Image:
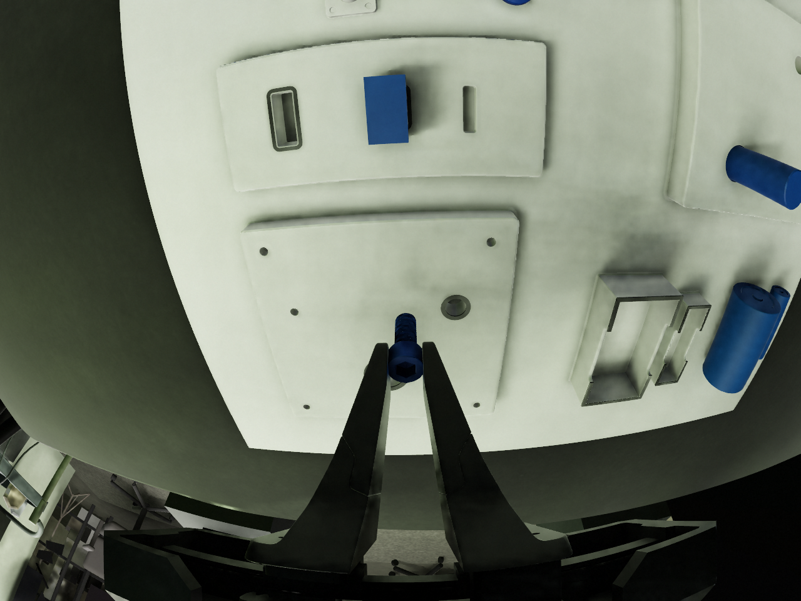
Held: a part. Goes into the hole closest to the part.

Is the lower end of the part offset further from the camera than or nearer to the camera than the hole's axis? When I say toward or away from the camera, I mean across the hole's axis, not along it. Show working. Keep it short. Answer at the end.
Leading end at (405, 320), hole at (455, 307)
Gap along the axis ≈ 10.5 mm
Pushed straight in, it lands at (405, 306)
Its miss has a component of 5.7 px nearer to the camera
Scale that way ≈ 2.01 px/mm
Offset = 5.7 / 2.01 = 2.8 mm
So: nearer
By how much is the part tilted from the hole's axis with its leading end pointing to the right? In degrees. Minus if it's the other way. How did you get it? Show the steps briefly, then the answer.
Leading end at (405, 320)
20 mm back along its center line: (405, 353)
If it were straight, that would be at (404, 353)
The difference has a component of 0.9 px to the right
At about 2.86 px/mm, that's 0.9 / 2.86 = 0.3 mm
Its rear end leans asin(0.3 / 20) = 1° that way, so its leading end points to the left
So: -1
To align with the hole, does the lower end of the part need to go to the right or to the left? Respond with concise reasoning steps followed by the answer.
Leading end at (405, 320), hole at (455, 307)
Gap along the axis ≈ 10.5 mm
Pushed straight in, it lands at (405, 306)
Its miss has a component of 49.7 px to the left
Scale that way ≈ 2.4 px/mm
Offset = 49.7 / 2.4 = 20.7 mm
So: right
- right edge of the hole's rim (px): (466, 306)
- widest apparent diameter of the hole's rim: 21 px
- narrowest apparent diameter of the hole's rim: 18 px
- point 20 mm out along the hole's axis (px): (461, 336)
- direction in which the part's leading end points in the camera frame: [0.01, -0.53, 0.85]
